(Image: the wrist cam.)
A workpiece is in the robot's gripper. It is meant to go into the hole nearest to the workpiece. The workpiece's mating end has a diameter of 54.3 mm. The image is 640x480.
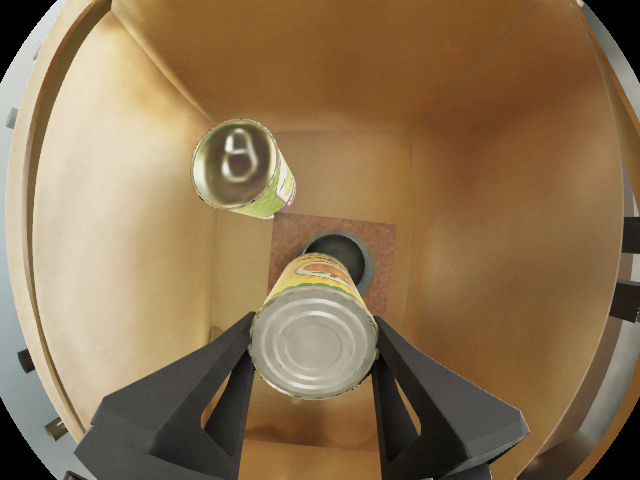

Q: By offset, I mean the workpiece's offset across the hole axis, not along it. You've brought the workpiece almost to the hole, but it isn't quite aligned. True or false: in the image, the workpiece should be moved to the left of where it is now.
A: False
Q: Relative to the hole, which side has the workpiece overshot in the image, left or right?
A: Left
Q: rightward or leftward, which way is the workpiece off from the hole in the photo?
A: leftward
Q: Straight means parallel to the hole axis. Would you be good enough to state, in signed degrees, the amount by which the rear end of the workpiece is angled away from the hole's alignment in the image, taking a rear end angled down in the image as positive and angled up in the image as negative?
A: +4.1°
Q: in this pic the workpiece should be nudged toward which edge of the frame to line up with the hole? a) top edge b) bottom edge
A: a
